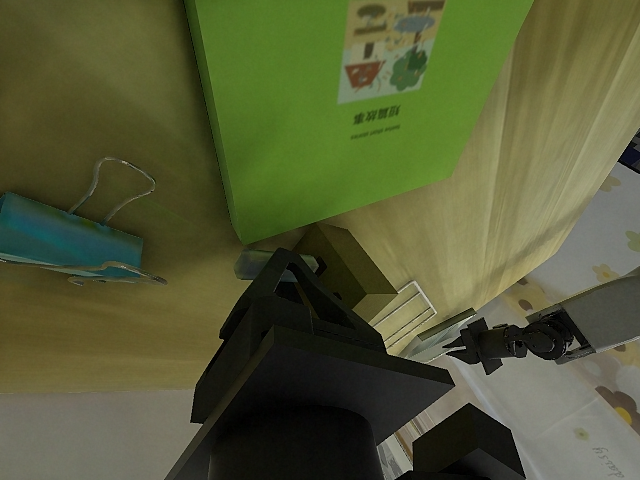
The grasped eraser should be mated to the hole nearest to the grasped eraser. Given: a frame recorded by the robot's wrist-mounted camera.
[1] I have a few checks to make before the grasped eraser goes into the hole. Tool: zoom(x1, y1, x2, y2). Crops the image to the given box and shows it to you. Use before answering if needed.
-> zoom(240, 190, 380, 330)
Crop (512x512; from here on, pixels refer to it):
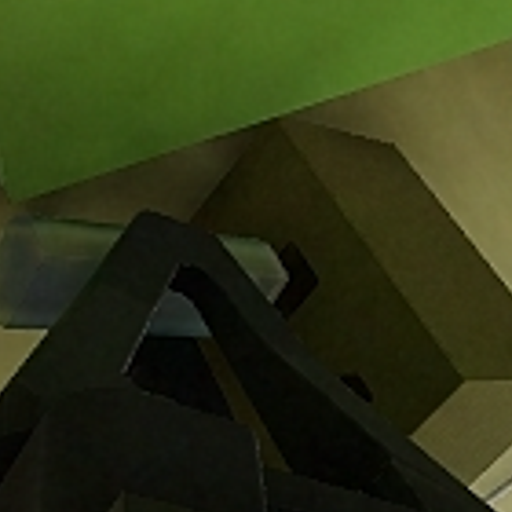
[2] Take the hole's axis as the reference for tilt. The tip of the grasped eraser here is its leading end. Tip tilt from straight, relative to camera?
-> 10° toward the camera.
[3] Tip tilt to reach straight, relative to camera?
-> 10° away from the camera.
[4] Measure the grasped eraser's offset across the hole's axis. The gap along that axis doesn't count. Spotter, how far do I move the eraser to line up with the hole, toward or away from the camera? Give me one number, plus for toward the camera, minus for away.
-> +1.5 mm
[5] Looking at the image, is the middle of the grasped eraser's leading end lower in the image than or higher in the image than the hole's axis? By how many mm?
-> higher, 0.1 mm
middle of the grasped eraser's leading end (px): [261, 290]
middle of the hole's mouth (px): [277, 292]
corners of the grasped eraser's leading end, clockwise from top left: [271, 241], [293, 278], [251, 338], [231, 301]
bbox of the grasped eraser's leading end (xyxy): [231, 241, 293, 338]
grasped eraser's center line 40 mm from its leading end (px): [59, 274]
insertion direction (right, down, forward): [0.64, 0.13, 0.75]
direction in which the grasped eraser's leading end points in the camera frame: [0.76, 0.12, 0.64]
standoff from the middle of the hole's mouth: 2.8 mm
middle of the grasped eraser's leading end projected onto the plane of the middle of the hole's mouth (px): [271, 291]
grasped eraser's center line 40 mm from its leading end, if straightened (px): [84, 275]
